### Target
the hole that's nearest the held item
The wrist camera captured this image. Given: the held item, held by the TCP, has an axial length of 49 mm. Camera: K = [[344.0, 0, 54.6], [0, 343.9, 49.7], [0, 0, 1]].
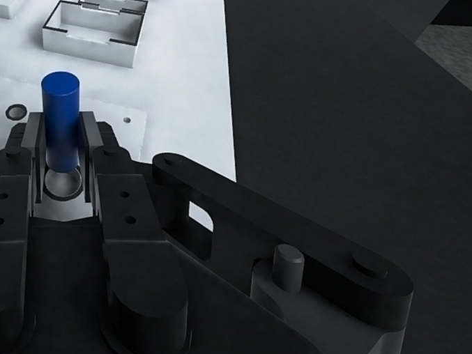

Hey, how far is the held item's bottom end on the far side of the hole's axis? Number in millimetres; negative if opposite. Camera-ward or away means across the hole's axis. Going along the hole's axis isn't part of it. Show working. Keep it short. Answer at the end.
Leading end at (62, 160), hole at (62, 179)
Gap along the axis ≈ 2.6 mm
Pushed straight in, it lands at (62, 163)
Its miss has a component of 16.5 px farther from the camera
Scale that way ≈ 1.85 px/mm
Offset = 16.5 / 1.85 = 8.9 mm
So: 8.9

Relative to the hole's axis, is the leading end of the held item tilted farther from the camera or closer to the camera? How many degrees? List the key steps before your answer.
Leading end at (62, 160)
30 mm back along its center line: (61, 115)
If it were straight, that would be at (62, 120)
The difference has a component of 5.1 px farther from the camera
At about 1.78 px/mm, that's 5.1 / 1.78 = 2.9 mm
Its top leans asin(2.9 / 30) = 6° that way, so its leading end points closer to the camera
So: 6° closer
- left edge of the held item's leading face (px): (46, 160)
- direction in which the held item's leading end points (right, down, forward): [0.03, 0.83, 0.55]
